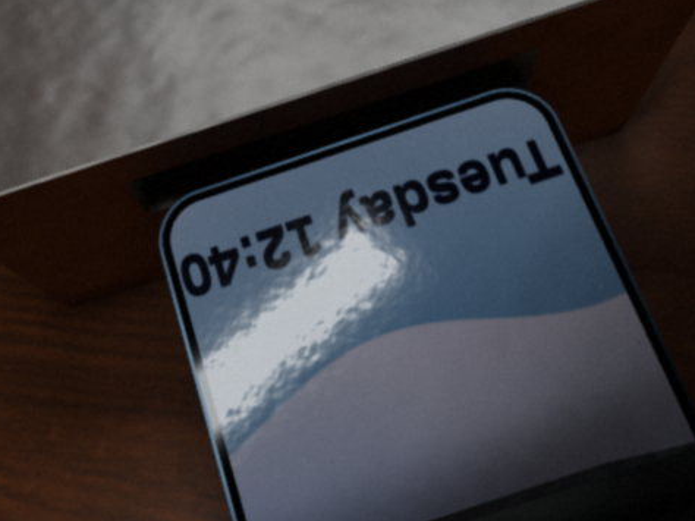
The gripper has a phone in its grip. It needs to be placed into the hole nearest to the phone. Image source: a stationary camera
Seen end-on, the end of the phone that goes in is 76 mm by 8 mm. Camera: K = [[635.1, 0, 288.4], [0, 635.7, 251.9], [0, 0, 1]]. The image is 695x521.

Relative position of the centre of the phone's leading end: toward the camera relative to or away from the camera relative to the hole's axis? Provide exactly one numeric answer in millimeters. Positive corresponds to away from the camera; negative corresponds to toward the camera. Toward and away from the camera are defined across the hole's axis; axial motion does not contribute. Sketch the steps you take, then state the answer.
Leading end at (341, 148), hole at (333, 135)
Gap along the axis ≈ 4.5 mm
Pushed straight in, it lands at (334, 129)
Its miss has a component of 5.7 px toward the camera
Scale that way ≈ 2.81 px/mm
Offset = 5.7 / 2.81 = 2.0 mm
So: -2.0
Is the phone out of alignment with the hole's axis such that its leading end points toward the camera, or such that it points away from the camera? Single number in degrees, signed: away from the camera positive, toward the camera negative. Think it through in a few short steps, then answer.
If it were straight, the phone would be seen about 59° from end-on
It's seen about 68° from end-on
Its back end leans 68 - 59 = 9° away from the camera, so its leading end points toward the camera
So: -9
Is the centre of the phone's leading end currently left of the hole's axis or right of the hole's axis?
right
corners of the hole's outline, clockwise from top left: (124, 183), (540, 47), (526, 91), (148, 214)
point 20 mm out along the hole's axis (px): (366, 223)
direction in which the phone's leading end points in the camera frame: [-0.30, -0.92, 0.26]
